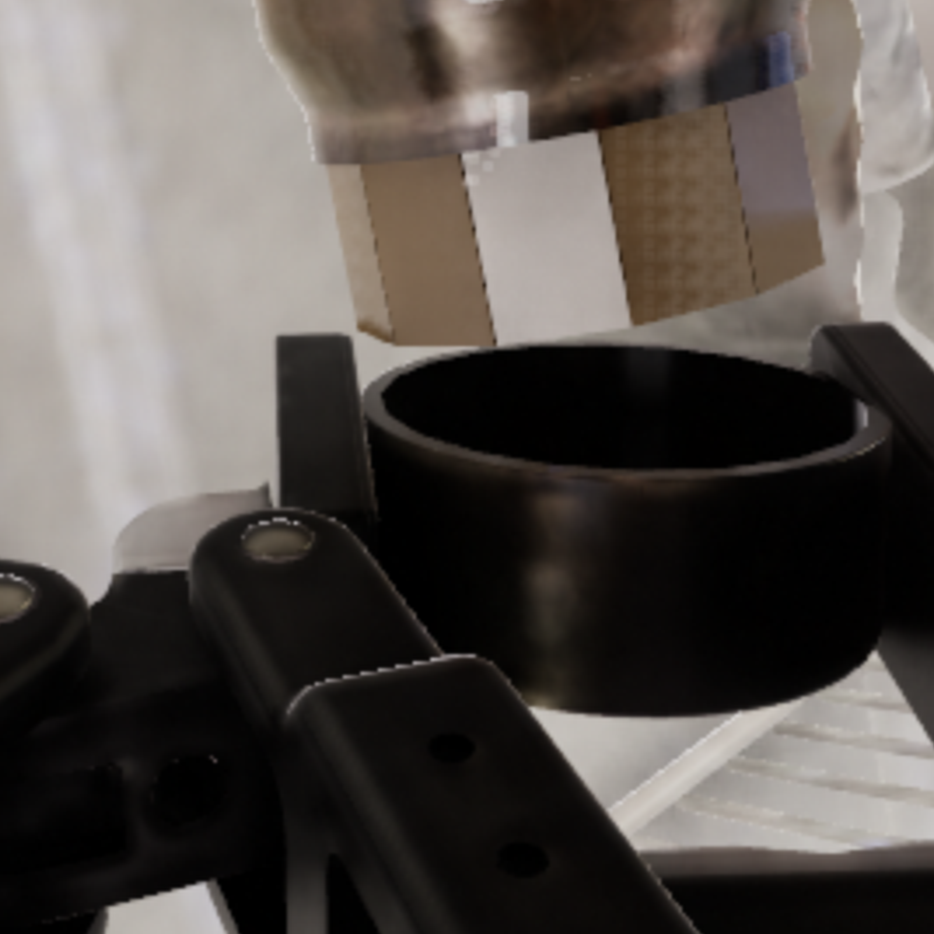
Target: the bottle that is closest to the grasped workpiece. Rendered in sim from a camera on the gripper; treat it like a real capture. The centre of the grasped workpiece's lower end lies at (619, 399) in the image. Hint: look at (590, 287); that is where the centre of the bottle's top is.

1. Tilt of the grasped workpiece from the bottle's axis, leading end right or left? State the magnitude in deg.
right, 11°
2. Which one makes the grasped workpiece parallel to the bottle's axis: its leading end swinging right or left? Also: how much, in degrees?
left, 11°
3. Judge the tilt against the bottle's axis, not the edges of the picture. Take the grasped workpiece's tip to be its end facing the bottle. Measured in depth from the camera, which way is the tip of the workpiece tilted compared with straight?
Toward the camera
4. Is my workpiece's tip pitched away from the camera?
No.
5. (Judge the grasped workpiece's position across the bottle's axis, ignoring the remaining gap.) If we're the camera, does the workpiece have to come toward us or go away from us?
toward us
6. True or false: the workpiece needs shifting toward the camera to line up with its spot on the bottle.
True
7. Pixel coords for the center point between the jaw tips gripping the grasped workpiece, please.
(570, 414)
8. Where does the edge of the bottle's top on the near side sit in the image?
(598, 333)
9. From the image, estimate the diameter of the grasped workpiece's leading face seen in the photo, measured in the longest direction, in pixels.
531 px
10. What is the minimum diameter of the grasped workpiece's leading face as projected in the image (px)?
139 px
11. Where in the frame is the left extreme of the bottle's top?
(361, 327)
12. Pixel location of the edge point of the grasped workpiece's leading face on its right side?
(891, 406)
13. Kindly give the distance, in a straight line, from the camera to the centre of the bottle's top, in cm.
15.2 cm
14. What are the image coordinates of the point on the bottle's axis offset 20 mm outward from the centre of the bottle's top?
(633, 520)
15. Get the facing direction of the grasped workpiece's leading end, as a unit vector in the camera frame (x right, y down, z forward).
[-0.01, -0.99, -0.15]
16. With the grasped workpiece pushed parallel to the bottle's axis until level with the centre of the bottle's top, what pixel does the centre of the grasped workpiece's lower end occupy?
(597, 281)
